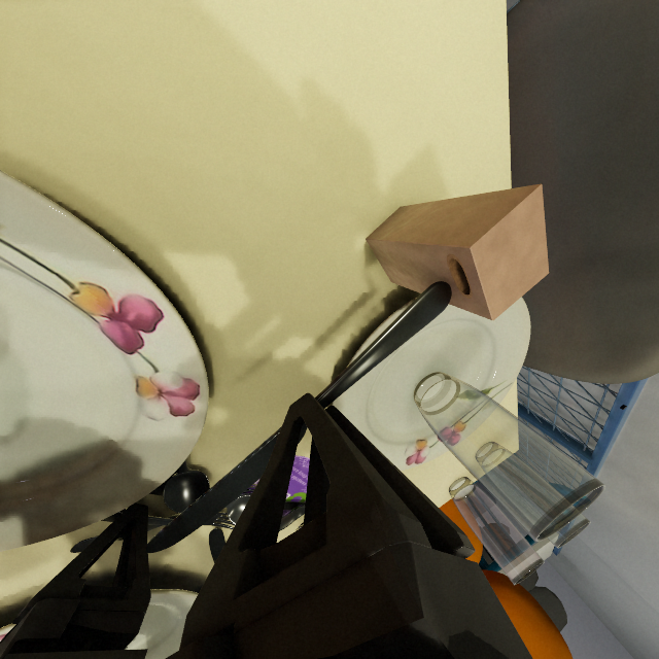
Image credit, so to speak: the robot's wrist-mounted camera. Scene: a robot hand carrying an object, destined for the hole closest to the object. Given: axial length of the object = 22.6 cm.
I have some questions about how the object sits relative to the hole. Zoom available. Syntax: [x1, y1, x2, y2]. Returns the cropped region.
[370, 240, 530, 400]
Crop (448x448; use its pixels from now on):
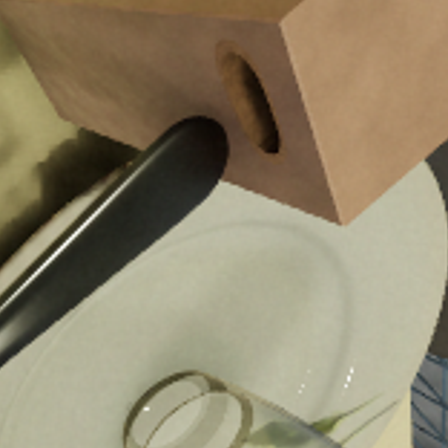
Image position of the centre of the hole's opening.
(251, 105)
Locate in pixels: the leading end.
(224, 131)
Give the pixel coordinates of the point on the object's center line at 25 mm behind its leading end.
(133, 214)
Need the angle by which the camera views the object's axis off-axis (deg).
61
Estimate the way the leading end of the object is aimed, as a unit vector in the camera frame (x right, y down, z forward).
[0.74, -0.67, 0.00]
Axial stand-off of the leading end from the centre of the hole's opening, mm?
0.4 mm
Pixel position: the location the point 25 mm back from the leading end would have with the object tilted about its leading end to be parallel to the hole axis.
(131, 214)
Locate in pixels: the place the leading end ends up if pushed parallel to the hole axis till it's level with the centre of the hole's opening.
(226, 130)
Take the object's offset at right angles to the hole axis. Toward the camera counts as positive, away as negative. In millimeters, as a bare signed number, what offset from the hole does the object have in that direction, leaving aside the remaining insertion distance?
-12.9
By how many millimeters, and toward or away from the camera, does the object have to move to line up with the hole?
12.9 mm toward the camera.
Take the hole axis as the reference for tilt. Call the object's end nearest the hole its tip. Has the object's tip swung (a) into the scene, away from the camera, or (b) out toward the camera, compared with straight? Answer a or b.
a
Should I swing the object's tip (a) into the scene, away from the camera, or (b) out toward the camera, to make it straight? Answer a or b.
b
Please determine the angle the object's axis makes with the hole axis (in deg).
3
